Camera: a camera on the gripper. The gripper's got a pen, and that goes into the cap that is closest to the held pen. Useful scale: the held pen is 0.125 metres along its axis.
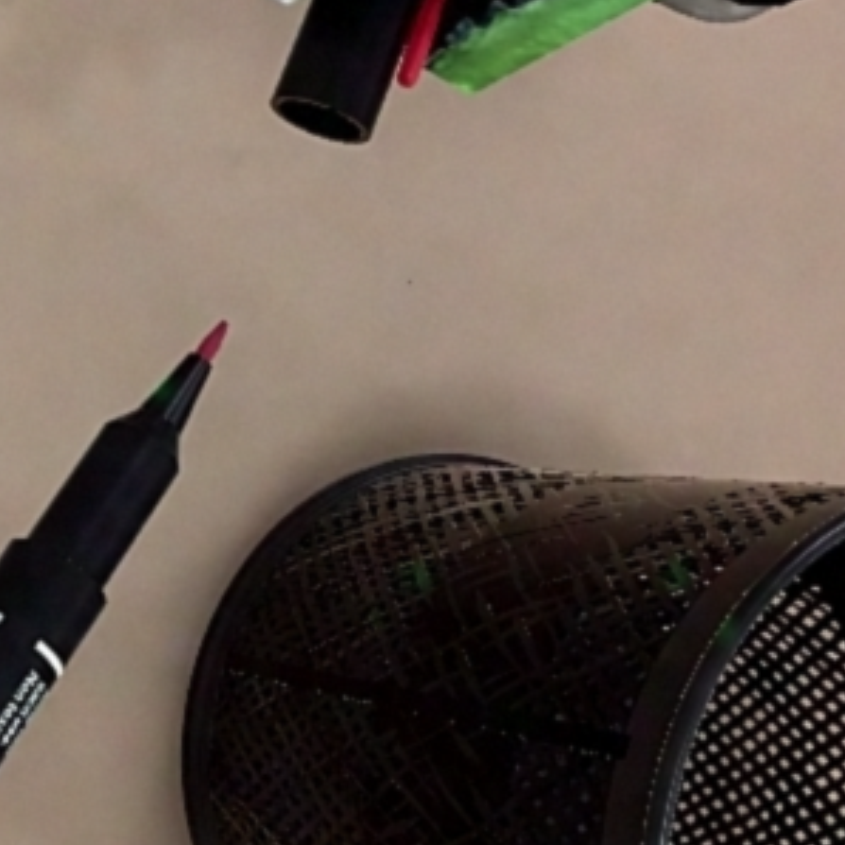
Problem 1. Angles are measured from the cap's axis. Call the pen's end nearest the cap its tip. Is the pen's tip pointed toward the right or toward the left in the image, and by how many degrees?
Toward the right, 11.2°
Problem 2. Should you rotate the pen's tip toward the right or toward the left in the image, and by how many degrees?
Toward the left, 11.2°
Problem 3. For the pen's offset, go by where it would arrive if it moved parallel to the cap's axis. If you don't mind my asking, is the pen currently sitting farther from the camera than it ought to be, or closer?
closer
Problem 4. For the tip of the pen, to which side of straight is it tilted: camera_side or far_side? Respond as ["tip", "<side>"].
["tip", "far_side"]
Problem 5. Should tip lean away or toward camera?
toward
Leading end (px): (226, 321)
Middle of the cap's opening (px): (319, 120)
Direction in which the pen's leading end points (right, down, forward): [0.54, -0.78, 0.32]
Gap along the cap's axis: 24 mm
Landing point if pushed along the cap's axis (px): (313, 99)
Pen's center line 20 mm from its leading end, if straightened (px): (152, 511)
